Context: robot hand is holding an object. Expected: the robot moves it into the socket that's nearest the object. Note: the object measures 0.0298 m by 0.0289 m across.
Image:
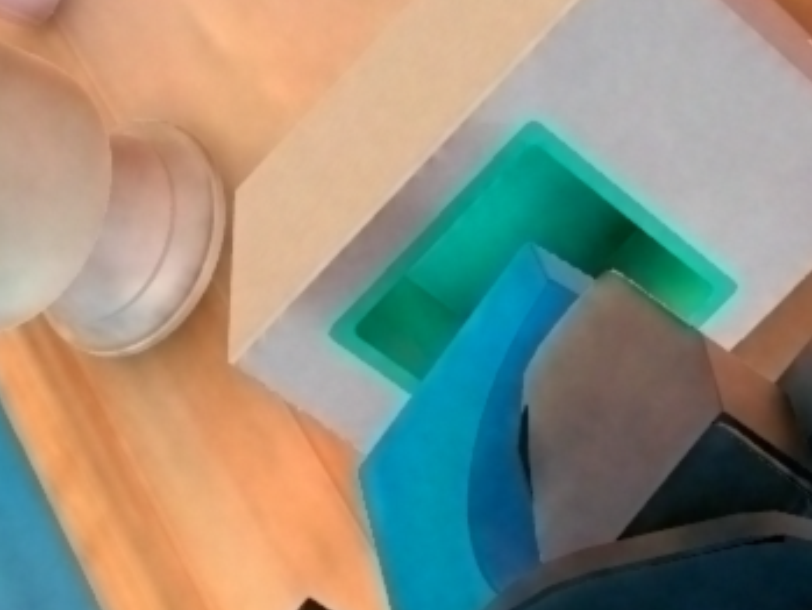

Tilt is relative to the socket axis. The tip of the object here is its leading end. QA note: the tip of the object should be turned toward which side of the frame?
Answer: Right
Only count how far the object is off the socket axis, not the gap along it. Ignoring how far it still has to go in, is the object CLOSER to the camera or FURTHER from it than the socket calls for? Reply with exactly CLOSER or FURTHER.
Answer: CLOSER
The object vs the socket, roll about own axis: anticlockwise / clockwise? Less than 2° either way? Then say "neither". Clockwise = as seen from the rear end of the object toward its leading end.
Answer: anticlockwise
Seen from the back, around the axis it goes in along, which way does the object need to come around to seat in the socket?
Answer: Clockwise
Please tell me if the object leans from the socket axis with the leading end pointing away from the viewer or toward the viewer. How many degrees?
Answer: 1° away
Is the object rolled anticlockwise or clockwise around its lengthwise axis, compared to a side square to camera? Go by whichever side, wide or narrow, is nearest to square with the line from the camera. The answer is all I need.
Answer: anticlockwise
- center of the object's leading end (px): [551, 416]
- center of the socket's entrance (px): [536, 309]
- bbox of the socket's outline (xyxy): [350, 141, 717, 465]
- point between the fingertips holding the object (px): [549, 556]
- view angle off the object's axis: 33°
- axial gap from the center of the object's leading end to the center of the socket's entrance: 25.4 mm
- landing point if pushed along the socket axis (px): [520, 296]
